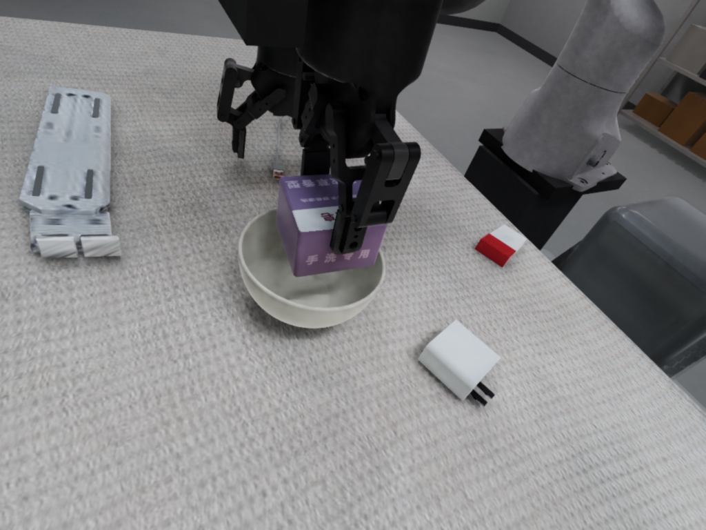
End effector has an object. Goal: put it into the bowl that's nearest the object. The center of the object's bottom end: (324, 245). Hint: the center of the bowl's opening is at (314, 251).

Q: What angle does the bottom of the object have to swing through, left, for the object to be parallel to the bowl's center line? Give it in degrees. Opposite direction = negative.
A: 0
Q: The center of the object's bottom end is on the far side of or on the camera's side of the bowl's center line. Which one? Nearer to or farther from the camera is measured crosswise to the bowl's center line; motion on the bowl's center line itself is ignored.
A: far side
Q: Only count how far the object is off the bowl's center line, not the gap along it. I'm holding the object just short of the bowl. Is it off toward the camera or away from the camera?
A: It's off away from the camera.
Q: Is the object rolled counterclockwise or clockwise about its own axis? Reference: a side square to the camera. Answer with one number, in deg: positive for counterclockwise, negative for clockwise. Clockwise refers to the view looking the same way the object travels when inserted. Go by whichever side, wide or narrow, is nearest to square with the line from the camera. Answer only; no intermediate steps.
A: 32
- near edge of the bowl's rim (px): (299, 303)
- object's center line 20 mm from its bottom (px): (329, 228)
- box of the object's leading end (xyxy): [272, 218, 376, 278]
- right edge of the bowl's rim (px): (382, 270)
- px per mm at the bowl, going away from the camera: 0.8
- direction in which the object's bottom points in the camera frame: [-0.25, 0.67, 0.70]
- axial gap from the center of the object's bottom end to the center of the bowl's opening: 1.6 mm
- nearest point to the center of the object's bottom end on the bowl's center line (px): (315, 249)
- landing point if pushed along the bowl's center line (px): (324, 247)
